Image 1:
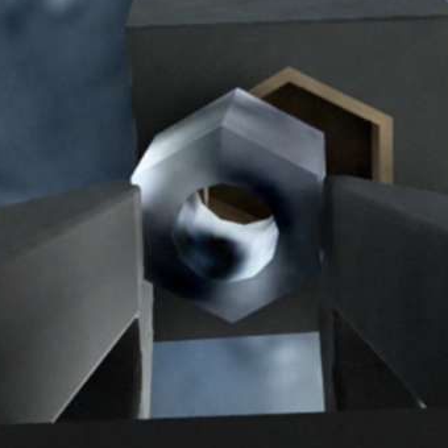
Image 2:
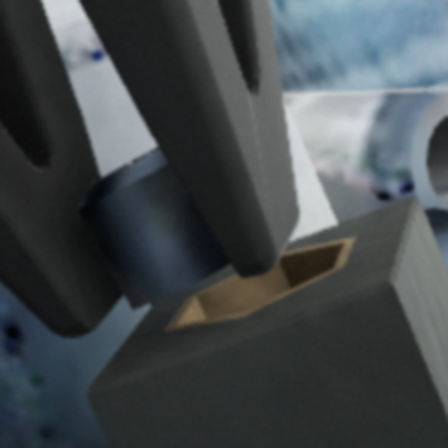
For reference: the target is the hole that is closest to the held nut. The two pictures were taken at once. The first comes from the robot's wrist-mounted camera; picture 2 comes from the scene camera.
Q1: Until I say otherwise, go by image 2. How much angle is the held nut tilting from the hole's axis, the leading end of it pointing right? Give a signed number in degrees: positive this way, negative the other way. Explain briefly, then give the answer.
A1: Leading end at (209, 266)
10 mm back along its center line: (158, 176)
If it were straight, that would be at (167, 172)
The difference has a component of 10.0 px left
At about 10.54 px/mm, that's 10.0 / 10.54 = 0.9 mm
Its back end leans asin(0.9 / 10) = 5° that way, so its leading end points right
Final answer: 5

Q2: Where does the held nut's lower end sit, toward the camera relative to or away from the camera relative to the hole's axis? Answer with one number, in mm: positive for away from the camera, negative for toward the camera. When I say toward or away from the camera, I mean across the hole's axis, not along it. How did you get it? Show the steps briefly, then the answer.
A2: Image 2: leading end at (209, 266), hole at (262, 282)
Image 1: leading end at (242, 180), hole at (292, 176)
Let g be the gap along the axis, d the offset away from image 2's camera, and s the offset to the right in image 2
s ≈ -4.0 mm
In image 2 it looks 3.5 mm out along the axis: 0.98 g + 0.21 d = 3.5
In image 1 it looks -0.2 mm out along the axis: 0.38 g - 0.9 d - 0.19 s = -0.2
Solving: g = 3.1 mm, d = 2.4 mm
Final answer: 2.4

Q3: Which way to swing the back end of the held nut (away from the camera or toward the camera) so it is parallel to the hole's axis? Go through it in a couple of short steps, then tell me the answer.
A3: If it were straight, the held nut would be seen about 79° from end-on
It's seen about 84° from end-on
Its back end leans 84 - 79 = 5° away from the camera, so its leading end points toward the camera
Final answer: Toward
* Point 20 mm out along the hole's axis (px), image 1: (303, 276)
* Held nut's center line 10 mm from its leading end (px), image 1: (228, 222)
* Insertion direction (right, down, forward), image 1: [-0.11, -0.34, 0.94]
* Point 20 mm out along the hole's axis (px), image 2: (179, 92)
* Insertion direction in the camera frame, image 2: [0.36, 0.91, 0.20]
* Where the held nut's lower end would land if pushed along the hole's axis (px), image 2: (221, 294)
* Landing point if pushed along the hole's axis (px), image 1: (242, 167)
